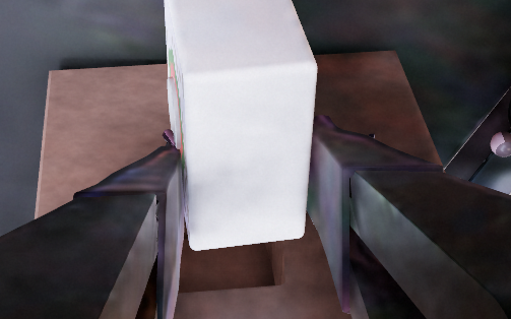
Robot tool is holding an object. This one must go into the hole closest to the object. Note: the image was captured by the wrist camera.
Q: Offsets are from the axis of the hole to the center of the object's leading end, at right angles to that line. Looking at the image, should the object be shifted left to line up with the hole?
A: Yes
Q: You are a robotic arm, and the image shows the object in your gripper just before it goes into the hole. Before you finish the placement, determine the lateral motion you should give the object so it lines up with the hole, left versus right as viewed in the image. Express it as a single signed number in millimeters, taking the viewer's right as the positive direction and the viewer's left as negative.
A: -2.5 mm
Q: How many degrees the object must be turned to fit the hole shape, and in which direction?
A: 4° clockwise
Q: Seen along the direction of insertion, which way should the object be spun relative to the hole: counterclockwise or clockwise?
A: It should be spun clockwise.
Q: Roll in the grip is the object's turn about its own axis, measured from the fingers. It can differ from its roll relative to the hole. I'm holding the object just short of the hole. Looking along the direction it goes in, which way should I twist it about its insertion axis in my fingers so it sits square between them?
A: Clockwise
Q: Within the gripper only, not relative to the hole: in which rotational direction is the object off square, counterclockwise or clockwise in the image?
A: Counterclockwise
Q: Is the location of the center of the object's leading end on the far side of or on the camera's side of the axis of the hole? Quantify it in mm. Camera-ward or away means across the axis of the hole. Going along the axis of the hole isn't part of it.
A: far side, 0.2 mm
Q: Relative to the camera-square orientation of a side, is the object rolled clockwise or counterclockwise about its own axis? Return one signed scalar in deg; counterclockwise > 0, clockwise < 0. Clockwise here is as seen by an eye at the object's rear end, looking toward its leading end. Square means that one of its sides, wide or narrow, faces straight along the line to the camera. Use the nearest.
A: 10
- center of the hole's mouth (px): (220, 225)
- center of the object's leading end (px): (234, 186)
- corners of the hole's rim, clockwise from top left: (159, 174), (268, 166), (290, 284), (165, 294)
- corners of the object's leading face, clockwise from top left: (170, 138), (271, 127), (305, 240), (190, 254)
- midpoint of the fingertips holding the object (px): (240, 147)
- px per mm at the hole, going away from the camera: 4.0
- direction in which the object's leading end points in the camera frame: [0.00, 0.77, 0.63]
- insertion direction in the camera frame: [0.00, 0.78, 0.63]
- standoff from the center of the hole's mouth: 10.0 mm
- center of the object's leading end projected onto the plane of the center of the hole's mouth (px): (234, 225)
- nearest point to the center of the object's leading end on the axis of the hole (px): (220, 186)
